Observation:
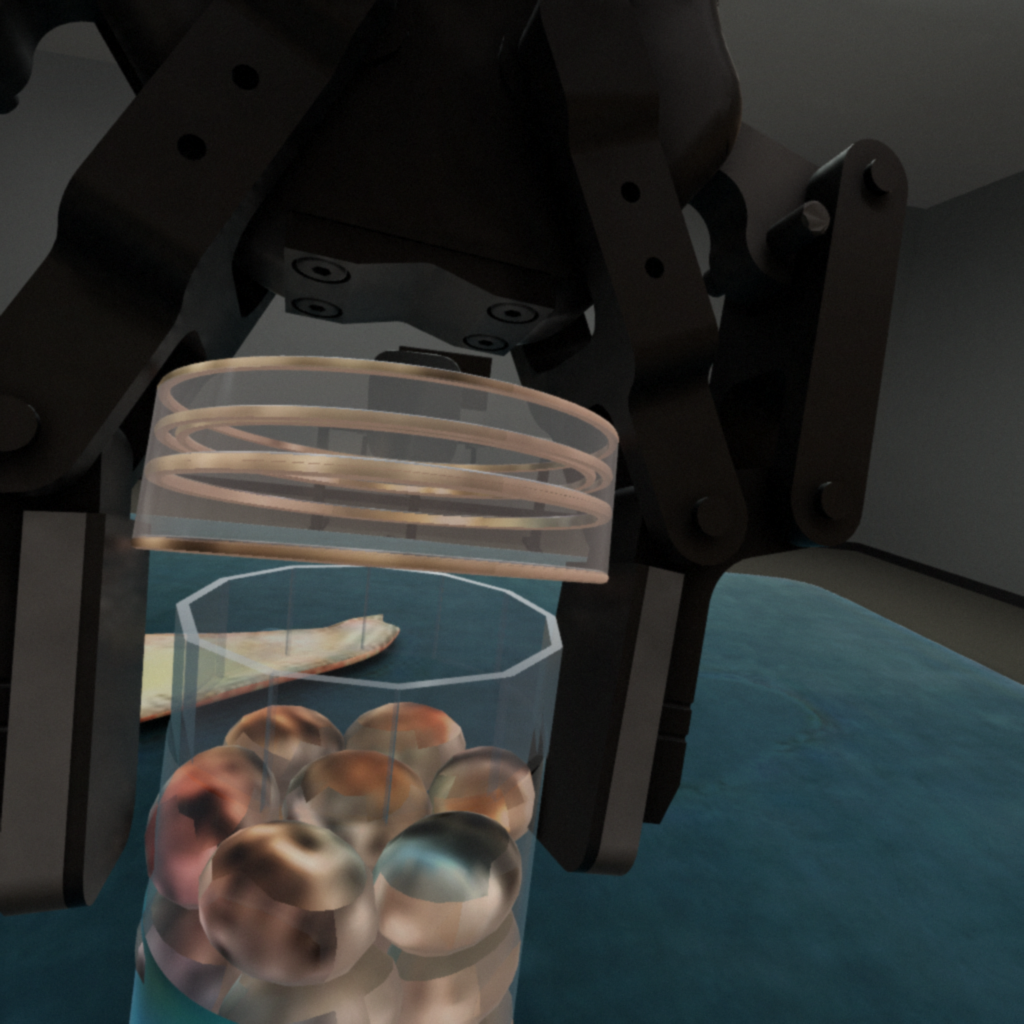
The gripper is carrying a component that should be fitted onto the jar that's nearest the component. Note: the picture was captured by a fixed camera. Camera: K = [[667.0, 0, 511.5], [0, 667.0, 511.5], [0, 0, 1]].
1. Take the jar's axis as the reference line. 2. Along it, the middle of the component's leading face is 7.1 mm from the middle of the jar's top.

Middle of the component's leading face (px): (384, 567)
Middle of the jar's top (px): (380, 610)
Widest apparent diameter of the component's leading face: 479 px
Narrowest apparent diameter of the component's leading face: 7 px
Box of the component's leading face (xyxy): [129, 548, 607, 584]
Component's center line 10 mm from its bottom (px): (391, 487)
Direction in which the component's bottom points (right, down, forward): [-0.08, 0.99, -0.09]
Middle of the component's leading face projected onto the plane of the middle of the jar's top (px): (378, 622)
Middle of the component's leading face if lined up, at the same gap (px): (385, 558)
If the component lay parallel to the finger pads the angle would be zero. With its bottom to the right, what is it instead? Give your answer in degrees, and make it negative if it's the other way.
1
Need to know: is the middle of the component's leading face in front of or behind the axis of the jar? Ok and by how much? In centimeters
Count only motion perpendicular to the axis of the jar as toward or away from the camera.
0.47 cm in front
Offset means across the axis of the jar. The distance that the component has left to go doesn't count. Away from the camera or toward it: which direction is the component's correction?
Away from the camera.
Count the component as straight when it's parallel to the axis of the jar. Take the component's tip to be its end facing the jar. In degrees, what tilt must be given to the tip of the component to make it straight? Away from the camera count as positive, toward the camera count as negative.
+14°
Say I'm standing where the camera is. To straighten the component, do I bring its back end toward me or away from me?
Toward
